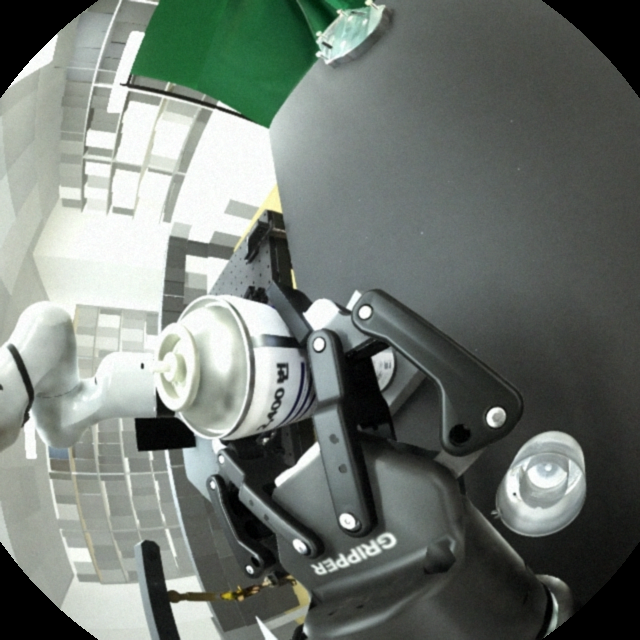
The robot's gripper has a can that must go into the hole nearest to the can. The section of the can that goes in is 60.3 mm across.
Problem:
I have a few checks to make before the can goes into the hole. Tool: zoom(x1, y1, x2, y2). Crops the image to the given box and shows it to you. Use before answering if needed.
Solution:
zoom(170, 180, 530, 540)
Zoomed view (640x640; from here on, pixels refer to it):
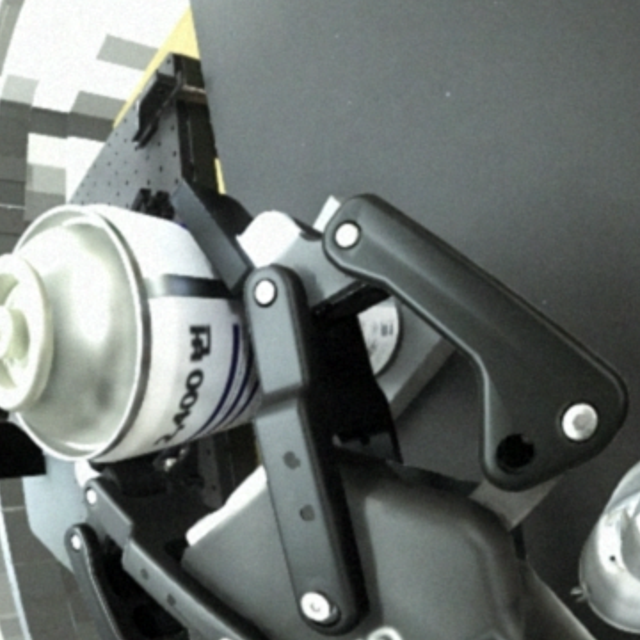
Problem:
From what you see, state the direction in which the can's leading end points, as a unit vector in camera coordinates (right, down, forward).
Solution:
[0.52, 0.12, 0.85]
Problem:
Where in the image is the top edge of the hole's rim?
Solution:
(353,267)
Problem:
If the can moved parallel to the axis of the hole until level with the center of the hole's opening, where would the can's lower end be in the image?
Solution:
(357,324)
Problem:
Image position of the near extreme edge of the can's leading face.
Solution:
(398,322)
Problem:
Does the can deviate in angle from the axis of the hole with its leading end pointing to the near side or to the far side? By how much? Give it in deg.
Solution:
far side, 21°
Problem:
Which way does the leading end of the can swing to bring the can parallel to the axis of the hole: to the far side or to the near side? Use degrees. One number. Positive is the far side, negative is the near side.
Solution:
-21
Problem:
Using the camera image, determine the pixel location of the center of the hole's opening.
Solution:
(356,325)
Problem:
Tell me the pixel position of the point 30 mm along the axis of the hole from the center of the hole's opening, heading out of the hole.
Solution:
(316,327)
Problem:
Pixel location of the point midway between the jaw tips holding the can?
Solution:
(127,280)
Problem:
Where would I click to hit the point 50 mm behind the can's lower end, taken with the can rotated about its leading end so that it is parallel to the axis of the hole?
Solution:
(267,328)
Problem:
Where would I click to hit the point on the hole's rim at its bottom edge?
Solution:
(358,383)
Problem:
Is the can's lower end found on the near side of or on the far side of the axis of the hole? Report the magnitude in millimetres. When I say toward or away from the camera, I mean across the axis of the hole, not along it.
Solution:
near side, 0.5 mm
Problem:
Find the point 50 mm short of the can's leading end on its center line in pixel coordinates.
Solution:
(299,327)
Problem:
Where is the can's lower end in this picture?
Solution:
(344,325)
